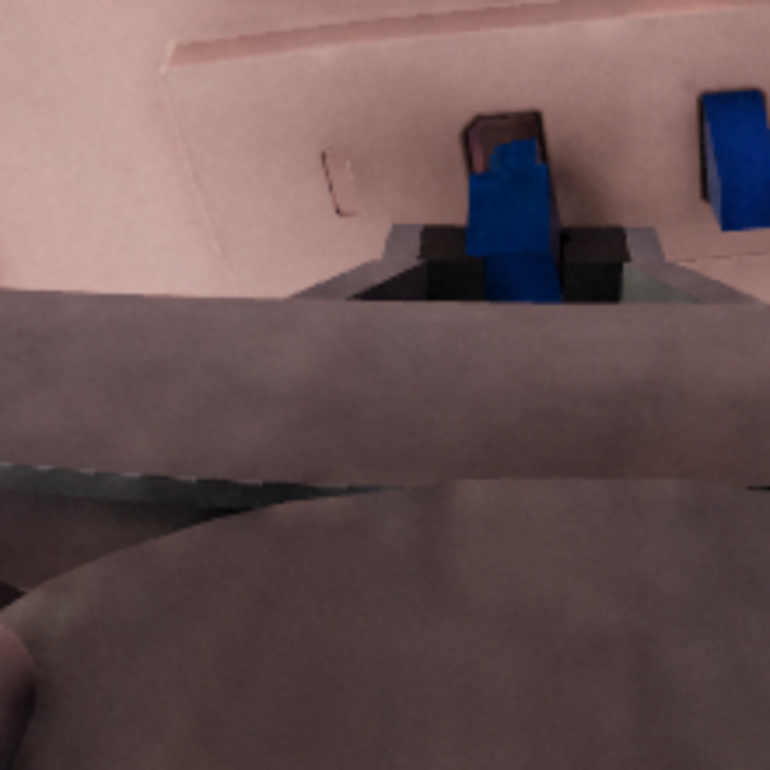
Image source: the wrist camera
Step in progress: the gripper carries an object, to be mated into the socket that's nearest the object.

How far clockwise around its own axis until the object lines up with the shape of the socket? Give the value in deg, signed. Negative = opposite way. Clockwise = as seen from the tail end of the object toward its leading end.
+3

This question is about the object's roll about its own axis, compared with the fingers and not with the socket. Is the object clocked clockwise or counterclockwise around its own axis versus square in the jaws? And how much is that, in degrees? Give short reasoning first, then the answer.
Across its leading end, its midline runs from (497, 182) to (545, 176)
Square in the fingers, that would run from (496, 179) to (545, 179)
So it's rolled about 11° counterclockwise
Answer: Counterclockwise, 11 degrees

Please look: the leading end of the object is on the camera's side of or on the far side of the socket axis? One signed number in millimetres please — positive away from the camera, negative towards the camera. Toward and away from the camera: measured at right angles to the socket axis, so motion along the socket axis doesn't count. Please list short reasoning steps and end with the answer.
Leading end at (521, 179), socket at (507, 168)
Gap along the axis ≈ 3.6 mm
Pushed straight in, it lands at (521, 166)
Its miss has a component of 2.3 px towards the camera
Scale that way ≈ 4.91 px/mm
Offset = 2.3 / 4.91 = 0.5 mm
Answer: -0.5

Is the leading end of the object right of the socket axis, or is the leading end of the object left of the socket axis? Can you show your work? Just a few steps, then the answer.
Leading end at (521, 179), socket at (507, 168)
Gap along the axis ≈ 3.6 mm
Pushed straight in, it lands at (521, 166)
Its miss has a component of 13.2 px right
Scale that way ≈ 6.07 px/mm
Offset = 13.2 / 6.07 = 2.2 mm
Answer: Right

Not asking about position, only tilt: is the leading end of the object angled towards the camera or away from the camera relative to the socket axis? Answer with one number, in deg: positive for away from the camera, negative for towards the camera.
-6

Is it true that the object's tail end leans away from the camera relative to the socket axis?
Yes

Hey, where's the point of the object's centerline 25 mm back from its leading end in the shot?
(522, 294)

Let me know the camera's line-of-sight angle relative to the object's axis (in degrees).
42 degrees

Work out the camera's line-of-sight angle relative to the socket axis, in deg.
36 degrees

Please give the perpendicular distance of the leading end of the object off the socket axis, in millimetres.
2.2 mm
